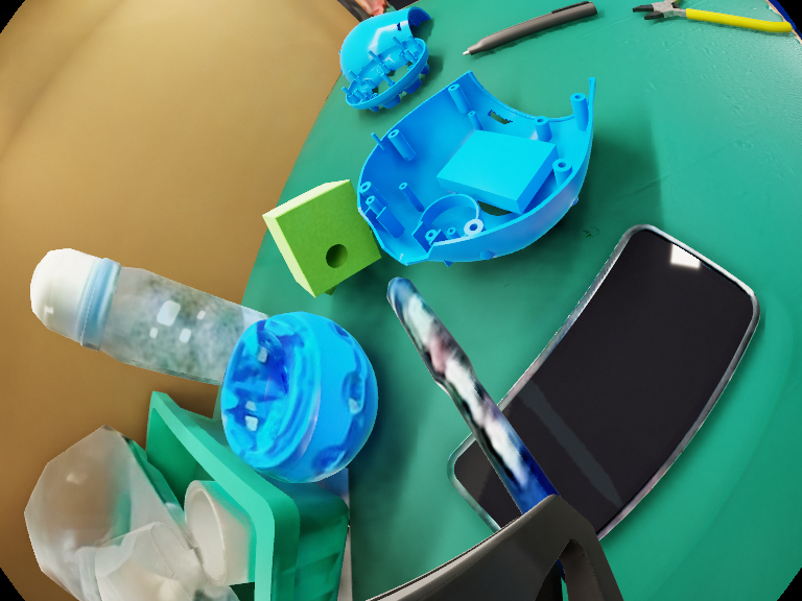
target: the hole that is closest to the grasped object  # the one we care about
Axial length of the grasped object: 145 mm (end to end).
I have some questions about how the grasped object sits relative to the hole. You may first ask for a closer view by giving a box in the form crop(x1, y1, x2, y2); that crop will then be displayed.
crop(300, 170, 520, 390)
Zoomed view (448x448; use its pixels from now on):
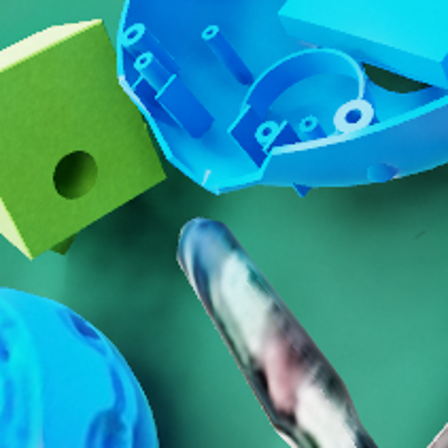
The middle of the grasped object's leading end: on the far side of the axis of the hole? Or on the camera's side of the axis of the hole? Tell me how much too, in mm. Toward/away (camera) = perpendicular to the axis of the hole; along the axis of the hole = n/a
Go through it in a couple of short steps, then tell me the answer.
Leading end at (192, 229), hole at (75, 175)
Gap along the axis ≈ 74.4 mm
Pushed straight in, it lands at (67, 175)
Its miss has a component of 7.2 px towards the camera
Scale that way ≈ 3.04 px/mm
Offset = 7.2 / 3.04 = 2.4 mm
=> Camera's side, 2.4 mm
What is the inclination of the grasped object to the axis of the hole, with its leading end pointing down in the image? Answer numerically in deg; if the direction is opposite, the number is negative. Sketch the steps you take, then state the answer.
Leading end at (192, 229)
50 mm back along its center line: (309, 405)
If it were straight, that would be at (364, 304)
The difference has a component of 116.4 px down in the image
At about 6.58 px/mm, that's 116.4 / 6.58 = 17.7 mm
Its rear end leans asin(17.7 / 50) = 21° that way, so its leading end points up in the image
=> -21
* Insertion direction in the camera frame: [-0.52, -0.26, 0.81]
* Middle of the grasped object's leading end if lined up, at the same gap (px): (203, 228)
